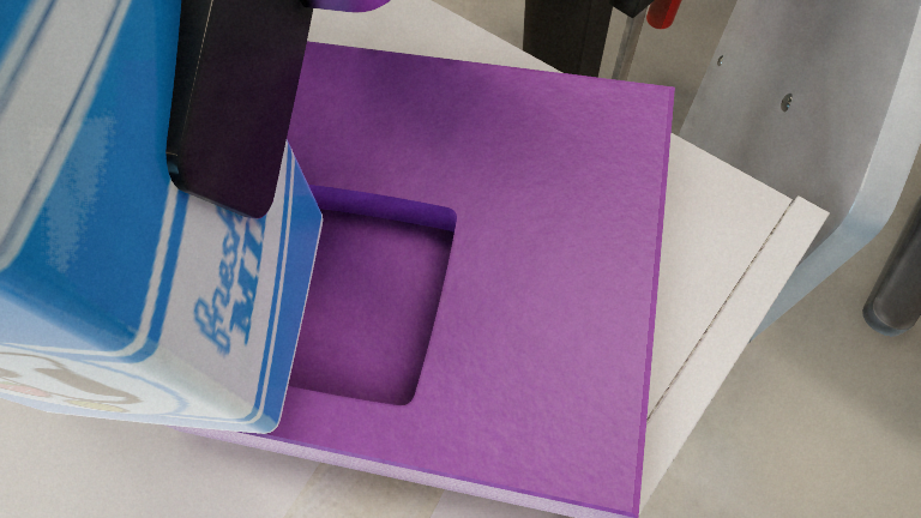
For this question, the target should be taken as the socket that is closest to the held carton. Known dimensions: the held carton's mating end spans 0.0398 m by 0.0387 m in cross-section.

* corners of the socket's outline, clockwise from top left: [272, 177], [462, 207], [413, 411], [198, 367]
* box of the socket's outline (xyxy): [198, 177, 462, 411]
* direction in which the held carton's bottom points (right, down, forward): [0.03, 0.42, 0.91]
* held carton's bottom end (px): [195, 309]
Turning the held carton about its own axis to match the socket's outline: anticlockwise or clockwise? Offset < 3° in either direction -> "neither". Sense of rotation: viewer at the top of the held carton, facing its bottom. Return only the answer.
clockwise
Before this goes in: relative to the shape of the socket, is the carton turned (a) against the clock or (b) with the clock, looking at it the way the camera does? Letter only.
a
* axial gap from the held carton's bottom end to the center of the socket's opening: 17 mm
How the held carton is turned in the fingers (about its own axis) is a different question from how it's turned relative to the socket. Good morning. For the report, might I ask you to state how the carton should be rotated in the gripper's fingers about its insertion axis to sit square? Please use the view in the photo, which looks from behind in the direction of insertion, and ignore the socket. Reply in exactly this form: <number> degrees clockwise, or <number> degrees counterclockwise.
5 degrees clockwise
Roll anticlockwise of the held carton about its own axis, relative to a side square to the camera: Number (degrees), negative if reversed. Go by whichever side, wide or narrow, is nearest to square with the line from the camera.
32
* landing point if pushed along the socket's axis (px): [232, 340]
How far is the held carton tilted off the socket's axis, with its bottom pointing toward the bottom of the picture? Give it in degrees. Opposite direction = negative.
-1
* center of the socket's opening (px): [336, 283]
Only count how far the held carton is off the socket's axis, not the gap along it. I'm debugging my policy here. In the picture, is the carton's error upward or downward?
Downward
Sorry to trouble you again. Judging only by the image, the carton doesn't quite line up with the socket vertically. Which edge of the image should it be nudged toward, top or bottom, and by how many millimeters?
Top, 11 mm
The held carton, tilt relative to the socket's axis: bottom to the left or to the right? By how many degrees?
1° left
